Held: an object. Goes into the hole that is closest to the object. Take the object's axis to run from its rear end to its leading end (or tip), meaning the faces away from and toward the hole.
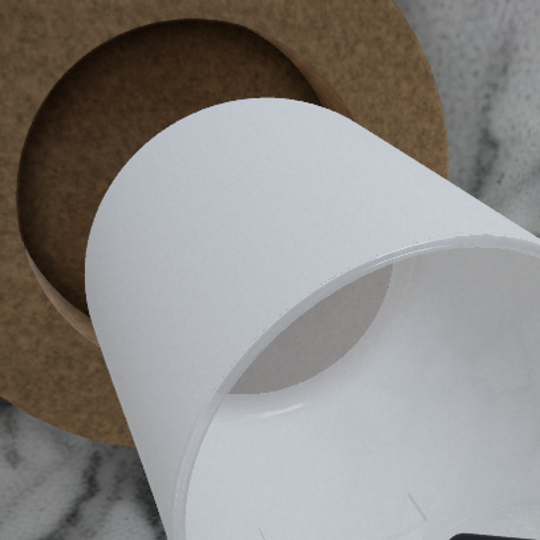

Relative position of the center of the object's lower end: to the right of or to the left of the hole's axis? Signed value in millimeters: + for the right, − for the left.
1.8

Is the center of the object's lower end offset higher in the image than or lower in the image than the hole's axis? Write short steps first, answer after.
Leading end at (263, 270), hole at (214, 216)
Gap along the axis ≈ 14.7 mm
Pushed straight in, it lands at (229, 235)
Its miss has a component of 20.8 px toward the bottom of the picture
Scale that way ≈ 6.8 px/mm
Offset = 20.8 / 6.8 = 3.1 mm
So: Lower

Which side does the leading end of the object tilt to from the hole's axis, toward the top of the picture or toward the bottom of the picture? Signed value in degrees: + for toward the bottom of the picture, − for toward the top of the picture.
-2

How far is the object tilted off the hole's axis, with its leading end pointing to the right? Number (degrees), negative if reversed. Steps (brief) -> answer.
Leading end at (263, 270)
30 mm back along its center line: (351, 384)
If it were straight, that would be at (360, 371)
The difference has a component of 9.6 px to the left
At about 9.02 px/mm, that's 9.6 / 9.02 = 1.1 mm
Its rear end leans asin(1.1 / 30) = 2° that way, so its leading end points to the right
So: 2
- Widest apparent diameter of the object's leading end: 332 px
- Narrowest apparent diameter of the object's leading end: 303 px
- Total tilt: 3°
